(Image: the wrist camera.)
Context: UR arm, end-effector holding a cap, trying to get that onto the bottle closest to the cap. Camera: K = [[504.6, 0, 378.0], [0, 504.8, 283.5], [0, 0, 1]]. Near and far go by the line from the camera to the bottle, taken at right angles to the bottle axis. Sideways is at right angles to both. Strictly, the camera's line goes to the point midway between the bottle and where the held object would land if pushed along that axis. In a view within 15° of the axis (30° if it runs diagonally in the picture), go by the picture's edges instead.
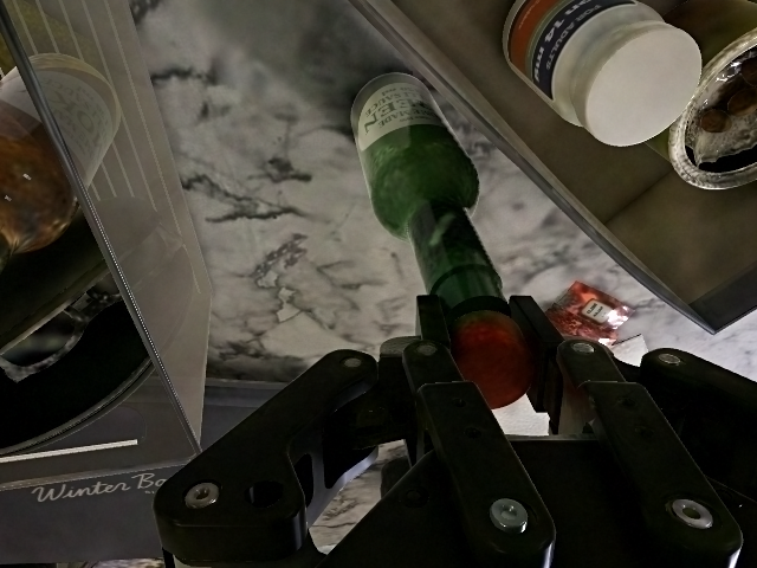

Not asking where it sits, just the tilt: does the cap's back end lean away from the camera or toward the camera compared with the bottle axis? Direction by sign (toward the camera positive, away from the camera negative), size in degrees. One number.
13.8
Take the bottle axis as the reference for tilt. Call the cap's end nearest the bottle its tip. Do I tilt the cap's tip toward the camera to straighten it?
Yes.
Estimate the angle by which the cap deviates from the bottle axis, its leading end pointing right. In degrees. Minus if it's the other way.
2.3
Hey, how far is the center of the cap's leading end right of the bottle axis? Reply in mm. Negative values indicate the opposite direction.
-2
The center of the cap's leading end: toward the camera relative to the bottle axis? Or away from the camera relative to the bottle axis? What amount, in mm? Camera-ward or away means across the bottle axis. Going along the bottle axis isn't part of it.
0 mm
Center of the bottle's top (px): [477, 322]
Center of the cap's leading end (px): [480, 345]
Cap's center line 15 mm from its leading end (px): [490, 376]
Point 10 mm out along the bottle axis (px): [486, 344]
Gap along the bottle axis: 9 mm
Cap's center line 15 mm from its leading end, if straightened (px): [496, 384]
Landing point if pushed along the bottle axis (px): [472, 324]
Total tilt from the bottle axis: 14.0°
